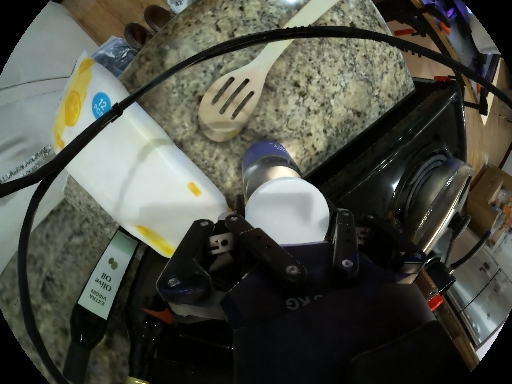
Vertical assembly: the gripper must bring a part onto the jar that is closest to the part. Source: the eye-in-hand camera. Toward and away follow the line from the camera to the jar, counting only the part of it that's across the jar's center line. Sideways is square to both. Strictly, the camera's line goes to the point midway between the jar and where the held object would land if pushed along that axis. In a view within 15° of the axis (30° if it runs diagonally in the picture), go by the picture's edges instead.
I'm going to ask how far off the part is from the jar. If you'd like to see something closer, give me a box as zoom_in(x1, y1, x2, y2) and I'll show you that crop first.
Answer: zoom_in(230, 150, 390, 310)
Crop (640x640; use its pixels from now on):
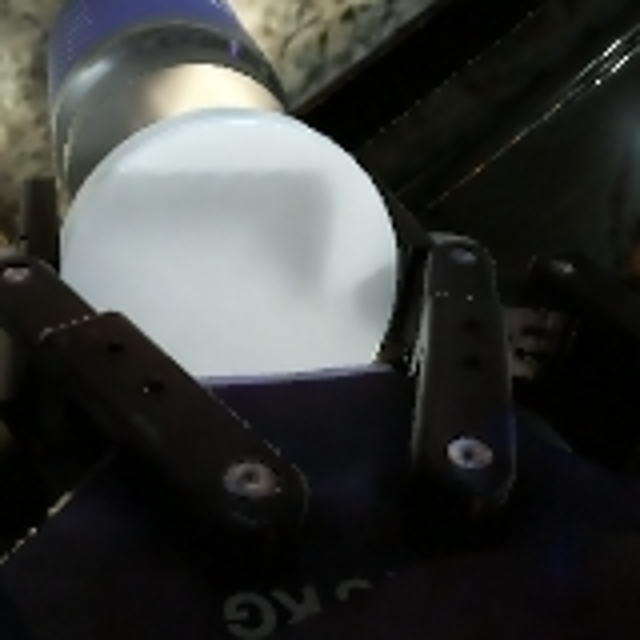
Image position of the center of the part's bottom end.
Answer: (223, 277)
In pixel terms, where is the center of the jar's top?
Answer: (185, 174)
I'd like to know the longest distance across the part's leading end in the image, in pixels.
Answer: 335 px
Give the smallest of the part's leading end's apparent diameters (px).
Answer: 310 px
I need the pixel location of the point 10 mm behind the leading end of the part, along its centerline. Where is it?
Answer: (235, 294)
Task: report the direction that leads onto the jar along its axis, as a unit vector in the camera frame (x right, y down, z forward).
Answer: [-0.11, -0.50, 0.86]
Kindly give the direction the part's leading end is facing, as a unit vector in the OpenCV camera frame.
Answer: [-0.07, -0.18, 0.98]
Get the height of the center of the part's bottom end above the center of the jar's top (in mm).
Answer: 45 mm
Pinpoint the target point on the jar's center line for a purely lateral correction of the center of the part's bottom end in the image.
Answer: (229, 291)
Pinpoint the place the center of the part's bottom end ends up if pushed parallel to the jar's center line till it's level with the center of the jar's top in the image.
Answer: (180, 161)
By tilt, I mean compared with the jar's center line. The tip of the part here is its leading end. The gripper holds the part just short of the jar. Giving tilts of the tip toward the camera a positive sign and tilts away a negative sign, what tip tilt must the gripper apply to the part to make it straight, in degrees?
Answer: +19°
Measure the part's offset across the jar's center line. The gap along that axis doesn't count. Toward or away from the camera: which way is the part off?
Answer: Toward the camera
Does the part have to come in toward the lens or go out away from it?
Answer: out
